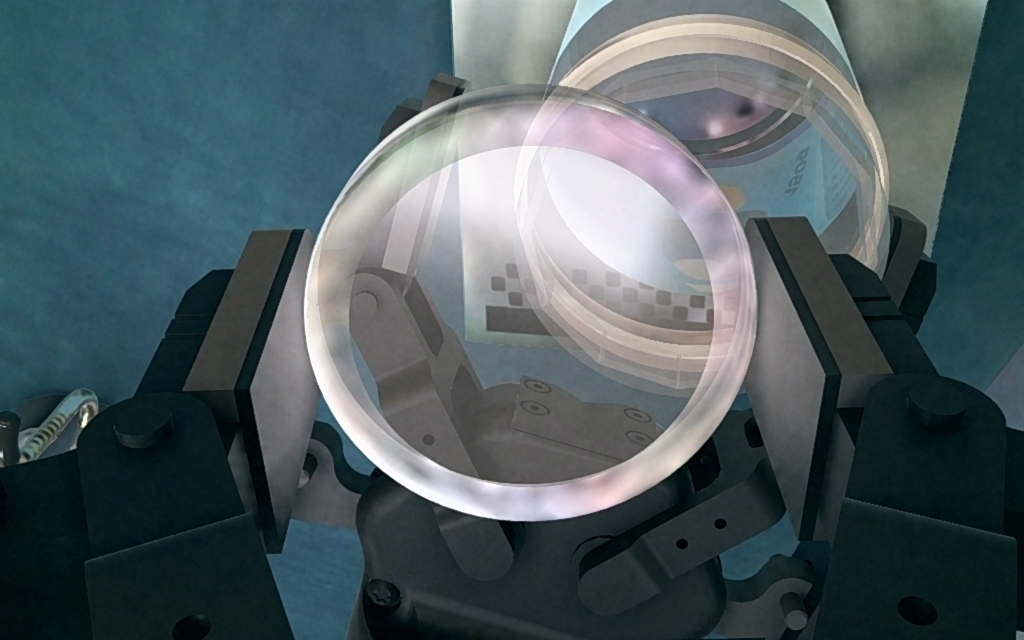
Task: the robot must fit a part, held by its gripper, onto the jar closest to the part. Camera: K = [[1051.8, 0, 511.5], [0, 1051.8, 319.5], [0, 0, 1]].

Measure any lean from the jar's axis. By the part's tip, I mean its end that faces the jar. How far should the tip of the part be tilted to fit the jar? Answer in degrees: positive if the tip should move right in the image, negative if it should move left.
+8°

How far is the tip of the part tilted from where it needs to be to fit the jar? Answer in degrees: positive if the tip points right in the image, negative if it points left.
-8°

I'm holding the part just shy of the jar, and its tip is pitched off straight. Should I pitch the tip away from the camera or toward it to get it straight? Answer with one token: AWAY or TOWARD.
TOWARD

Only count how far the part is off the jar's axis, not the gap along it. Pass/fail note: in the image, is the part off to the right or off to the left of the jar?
Off to the left

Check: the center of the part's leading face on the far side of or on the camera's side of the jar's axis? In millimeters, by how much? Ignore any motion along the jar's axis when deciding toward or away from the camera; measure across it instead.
far side, 2.9 mm

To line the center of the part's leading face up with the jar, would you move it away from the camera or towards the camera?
towards
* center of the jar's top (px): (695, 243)
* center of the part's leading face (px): (529, 298)
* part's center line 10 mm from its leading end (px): (532, 325)
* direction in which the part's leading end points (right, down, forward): [-0.02, -0.35, 0.94]
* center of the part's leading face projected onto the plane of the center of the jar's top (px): (543, 243)
